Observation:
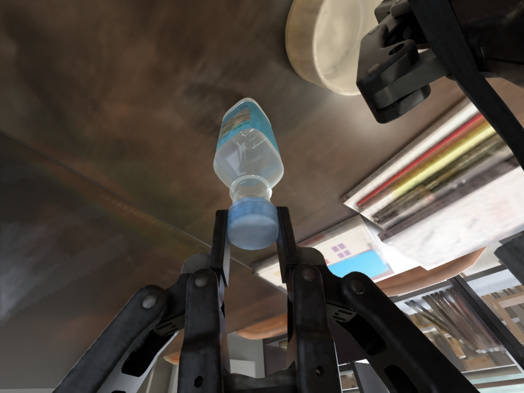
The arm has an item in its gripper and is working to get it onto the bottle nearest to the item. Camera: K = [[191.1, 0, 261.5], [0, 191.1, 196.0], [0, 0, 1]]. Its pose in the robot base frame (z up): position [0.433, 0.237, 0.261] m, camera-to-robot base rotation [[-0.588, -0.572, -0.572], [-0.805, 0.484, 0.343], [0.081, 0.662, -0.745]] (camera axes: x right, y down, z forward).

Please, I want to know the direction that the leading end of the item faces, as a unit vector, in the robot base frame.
[-0.05, 0.01, -1.00]

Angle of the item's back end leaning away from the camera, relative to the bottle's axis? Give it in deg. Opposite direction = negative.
-2.6

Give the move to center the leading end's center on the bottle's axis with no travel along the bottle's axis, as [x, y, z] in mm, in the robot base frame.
[-4.7, 3.8, 0.0]

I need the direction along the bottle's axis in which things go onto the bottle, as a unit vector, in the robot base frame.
[0.00, 0.00, -1.00]

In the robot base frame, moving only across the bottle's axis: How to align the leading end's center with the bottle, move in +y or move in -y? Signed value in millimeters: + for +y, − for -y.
3.8

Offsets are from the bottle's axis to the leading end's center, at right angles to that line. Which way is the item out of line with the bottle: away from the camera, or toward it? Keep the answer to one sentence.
It is out of line toward the camera.

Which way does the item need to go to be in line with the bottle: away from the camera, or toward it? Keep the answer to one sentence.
It needs to go away from the camera.

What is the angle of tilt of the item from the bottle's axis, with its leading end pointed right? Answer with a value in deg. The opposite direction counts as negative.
1.3
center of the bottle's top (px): (251, 207)
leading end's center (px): (252, 215)
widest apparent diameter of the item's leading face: 50 px
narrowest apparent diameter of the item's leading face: 35 px
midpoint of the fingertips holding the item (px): (252, 216)
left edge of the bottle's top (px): (232, 208)
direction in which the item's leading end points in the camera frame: [-0.06, -0.63, 0.78]
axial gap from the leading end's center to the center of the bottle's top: 12.7 mm
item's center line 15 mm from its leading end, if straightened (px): (254, 234)
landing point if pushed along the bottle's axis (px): (251, 201)
